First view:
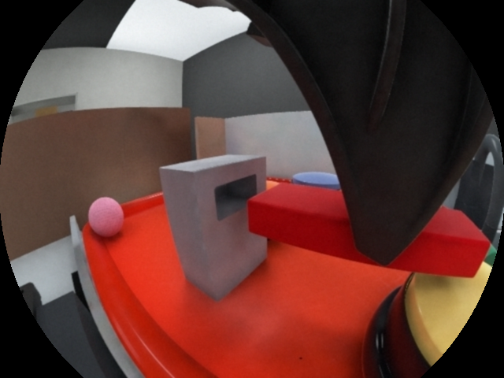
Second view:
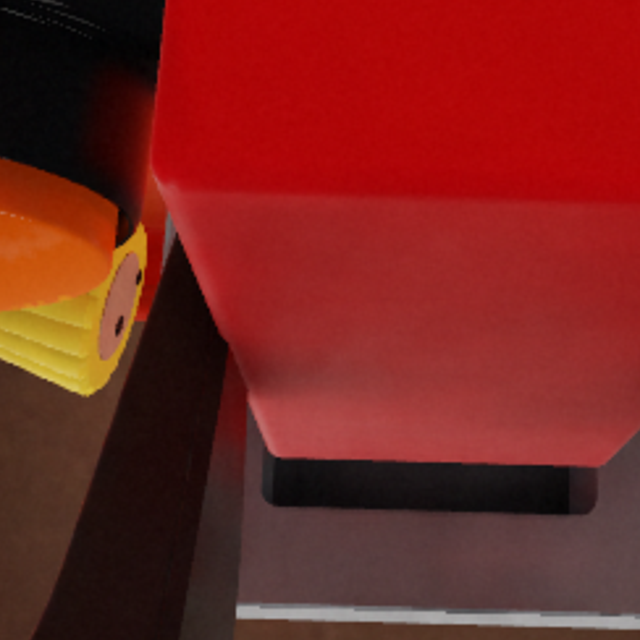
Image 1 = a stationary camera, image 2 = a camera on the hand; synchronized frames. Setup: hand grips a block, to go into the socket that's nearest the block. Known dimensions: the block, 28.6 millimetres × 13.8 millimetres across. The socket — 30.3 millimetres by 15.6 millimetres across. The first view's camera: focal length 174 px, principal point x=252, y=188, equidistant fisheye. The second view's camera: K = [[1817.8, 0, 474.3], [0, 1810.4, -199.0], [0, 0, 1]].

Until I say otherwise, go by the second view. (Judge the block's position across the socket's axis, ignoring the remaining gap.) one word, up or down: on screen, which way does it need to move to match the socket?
down
